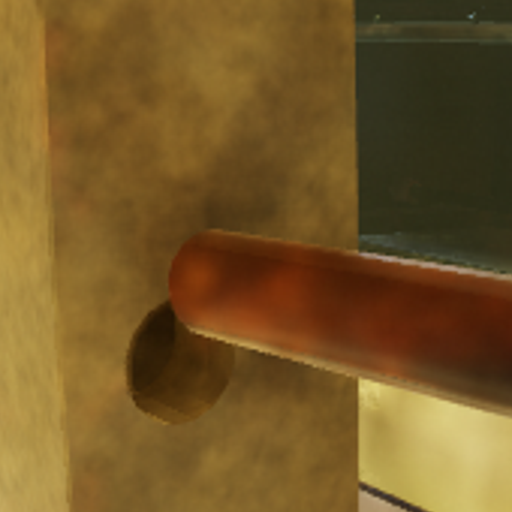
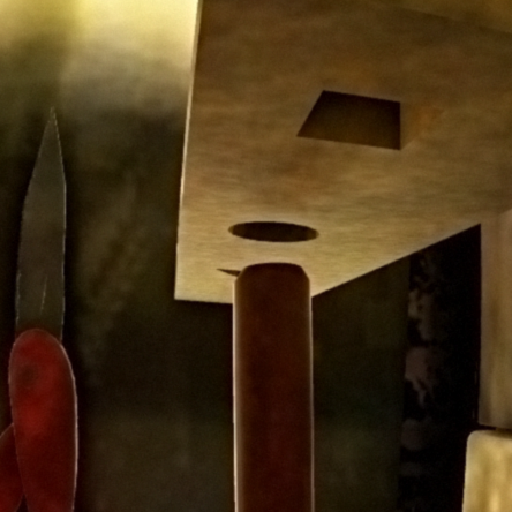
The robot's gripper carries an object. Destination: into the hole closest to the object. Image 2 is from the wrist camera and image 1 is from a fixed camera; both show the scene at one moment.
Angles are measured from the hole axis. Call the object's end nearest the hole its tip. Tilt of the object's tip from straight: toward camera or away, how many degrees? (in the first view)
Toward, 2°
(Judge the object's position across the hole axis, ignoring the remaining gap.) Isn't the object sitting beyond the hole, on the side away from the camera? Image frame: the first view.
No
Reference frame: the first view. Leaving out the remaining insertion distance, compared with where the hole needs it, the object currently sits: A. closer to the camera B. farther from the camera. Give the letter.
A
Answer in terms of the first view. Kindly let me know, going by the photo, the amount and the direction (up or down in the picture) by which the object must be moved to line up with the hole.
Down, 8 mm
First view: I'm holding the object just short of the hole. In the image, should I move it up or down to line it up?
down
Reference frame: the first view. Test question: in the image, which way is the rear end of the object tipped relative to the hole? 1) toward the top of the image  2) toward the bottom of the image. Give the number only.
1
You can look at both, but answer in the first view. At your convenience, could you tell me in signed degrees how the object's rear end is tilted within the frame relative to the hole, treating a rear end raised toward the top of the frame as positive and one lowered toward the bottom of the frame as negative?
+3°
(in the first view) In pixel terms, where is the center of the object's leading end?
(199,278)
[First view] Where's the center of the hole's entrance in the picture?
(181,361)
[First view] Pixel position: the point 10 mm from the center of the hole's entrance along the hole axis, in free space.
(240,385)
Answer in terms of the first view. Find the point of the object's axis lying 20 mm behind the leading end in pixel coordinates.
(355,310)
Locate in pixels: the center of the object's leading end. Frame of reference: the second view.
(272,268)
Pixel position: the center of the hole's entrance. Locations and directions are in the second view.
(273,232)
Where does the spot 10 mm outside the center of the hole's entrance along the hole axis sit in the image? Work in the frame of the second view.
(269,308)
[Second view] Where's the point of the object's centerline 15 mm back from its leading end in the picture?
(273,399)
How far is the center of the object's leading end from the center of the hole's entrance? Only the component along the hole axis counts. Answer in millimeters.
6 mm
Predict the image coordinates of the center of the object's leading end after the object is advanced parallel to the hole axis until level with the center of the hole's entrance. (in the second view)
(275,216)
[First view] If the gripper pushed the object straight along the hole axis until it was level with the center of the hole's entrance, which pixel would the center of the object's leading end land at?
(164,268)
